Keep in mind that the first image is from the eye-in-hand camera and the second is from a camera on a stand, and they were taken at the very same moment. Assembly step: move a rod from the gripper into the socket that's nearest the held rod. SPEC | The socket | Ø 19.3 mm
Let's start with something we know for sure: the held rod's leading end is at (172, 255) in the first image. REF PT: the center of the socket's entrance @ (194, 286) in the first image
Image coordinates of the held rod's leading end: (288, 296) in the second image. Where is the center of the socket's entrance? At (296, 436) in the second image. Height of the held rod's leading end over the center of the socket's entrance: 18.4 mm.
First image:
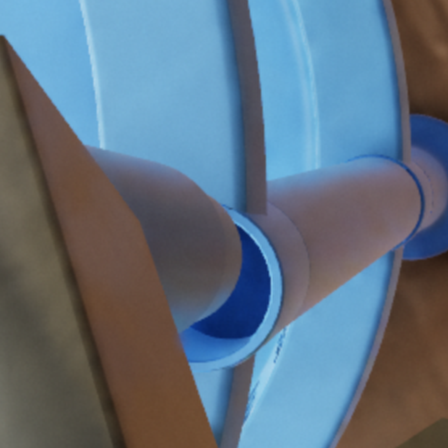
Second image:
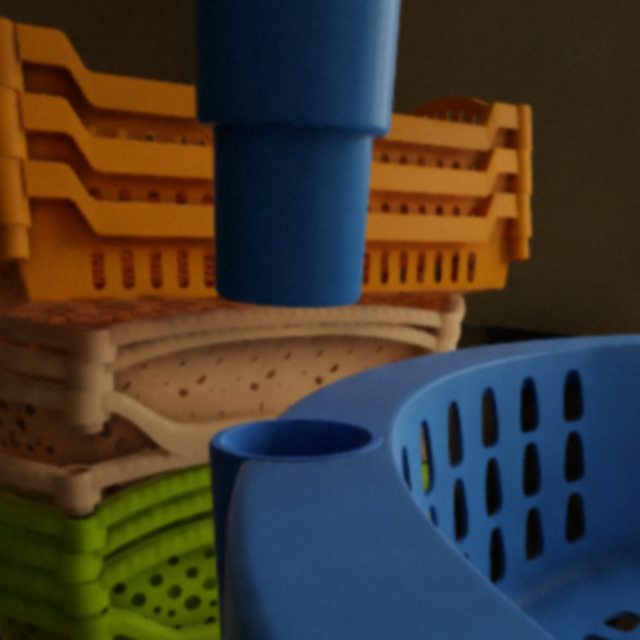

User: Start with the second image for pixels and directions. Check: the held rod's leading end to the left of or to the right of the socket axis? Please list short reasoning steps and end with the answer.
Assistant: Leading end at (288, 296), socket at (296, 436)
Gap along the axis ≈ 18.4 mm
Pushed straight in, it lands at (290, 447)
Its miss has a component of 6.5 px to the left
Scale that way ≈ 7.82 px/mm
Offset = 6.5 / 7.82 = 0.8 mm
=> Left
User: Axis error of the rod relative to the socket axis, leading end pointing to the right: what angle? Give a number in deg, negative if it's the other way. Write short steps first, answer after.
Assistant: Leading end at (288, 296)
20 mm back along its center line: (294, 112)
If it were straight, that would be at (285, 114)
The difference has a component of 9.3 px to the right
At about 9.06 px/mm, that's 9.3 / 9.06 = 1.0 mm
Its rear end leans asin(1.0 / 20) = 3° that way, so its leading end points to the left
=> -3
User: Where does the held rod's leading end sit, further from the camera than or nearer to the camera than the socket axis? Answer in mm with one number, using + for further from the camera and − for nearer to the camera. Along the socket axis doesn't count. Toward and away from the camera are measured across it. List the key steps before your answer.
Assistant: Leading end at (288, 296), socket at (296, 436)
Gap along the axis ≈ 18.4 mm
Pushed straight in, it lands at (290, 447)
Its miss has a component of 10.3 px nearer to the camera
Scale that way ≈ 1.97 px/mm
Offset = 10.3 / 1.97 = 5.2 mm
=> -5.2
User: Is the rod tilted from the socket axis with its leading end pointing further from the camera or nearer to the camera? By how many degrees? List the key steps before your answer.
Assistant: If it were straight, the rod would be seen about 87° from end-on
It's seen about 82° from end-on
Its rear end leans 87 - 82 = 5° nearer to the camera, so its leading end points further from the camera
=> Further, 5°
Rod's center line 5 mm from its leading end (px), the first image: (162, 254)
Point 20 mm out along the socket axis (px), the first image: (165, 299)
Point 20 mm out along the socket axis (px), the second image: (294, 281)
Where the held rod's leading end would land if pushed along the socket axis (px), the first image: (199, 245)
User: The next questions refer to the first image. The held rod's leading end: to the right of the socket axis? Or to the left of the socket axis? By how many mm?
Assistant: Right, 0.5 mm
